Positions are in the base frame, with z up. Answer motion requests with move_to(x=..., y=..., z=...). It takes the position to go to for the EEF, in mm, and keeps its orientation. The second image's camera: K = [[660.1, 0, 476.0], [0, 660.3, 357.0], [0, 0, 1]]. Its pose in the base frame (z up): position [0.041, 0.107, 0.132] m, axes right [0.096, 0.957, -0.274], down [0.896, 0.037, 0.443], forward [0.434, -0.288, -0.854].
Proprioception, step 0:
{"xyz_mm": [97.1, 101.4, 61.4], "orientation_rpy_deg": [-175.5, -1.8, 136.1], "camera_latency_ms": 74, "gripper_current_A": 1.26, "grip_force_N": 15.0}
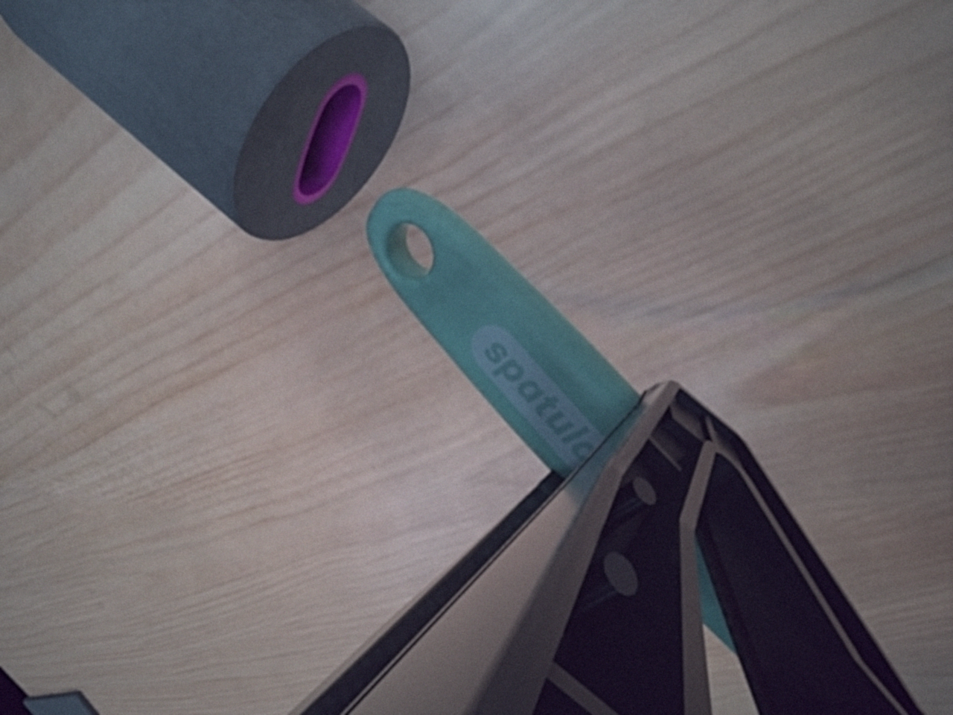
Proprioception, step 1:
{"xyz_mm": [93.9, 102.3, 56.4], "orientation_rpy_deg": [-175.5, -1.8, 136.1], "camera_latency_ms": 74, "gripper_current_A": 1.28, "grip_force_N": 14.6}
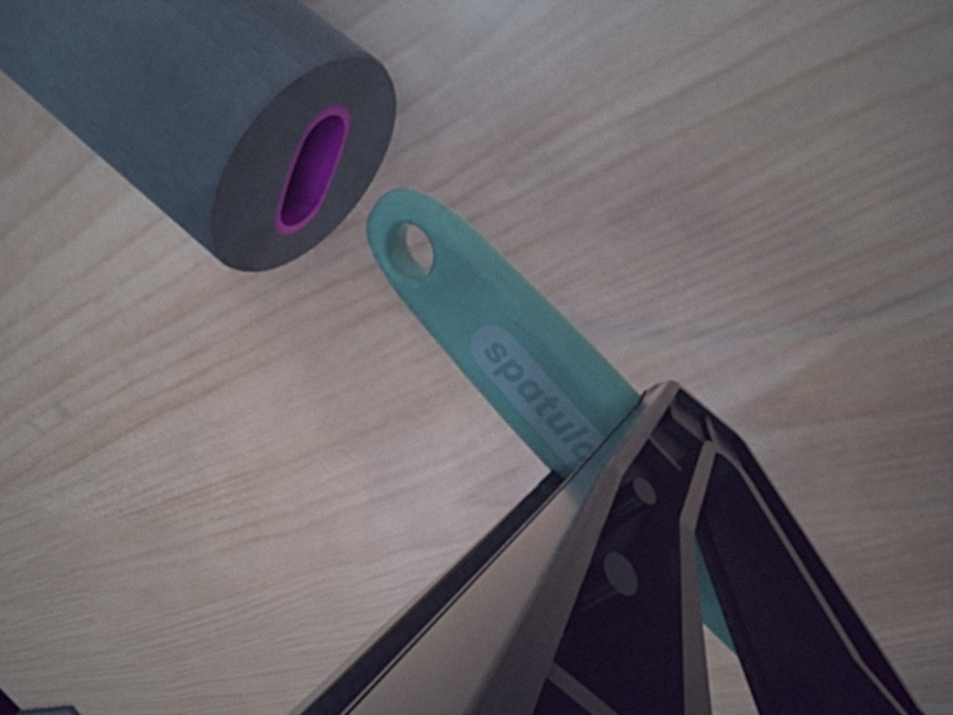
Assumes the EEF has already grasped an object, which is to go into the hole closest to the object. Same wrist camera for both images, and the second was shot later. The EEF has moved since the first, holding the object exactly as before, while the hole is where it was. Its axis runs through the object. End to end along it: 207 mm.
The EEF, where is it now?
[93.9, 102.3, 56.4]
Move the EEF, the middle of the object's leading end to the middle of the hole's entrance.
move_to(x=89.8, y=92.4, z=55.1)
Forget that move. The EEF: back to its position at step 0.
move_to(x=97.1, y=101.4, z=61.4)
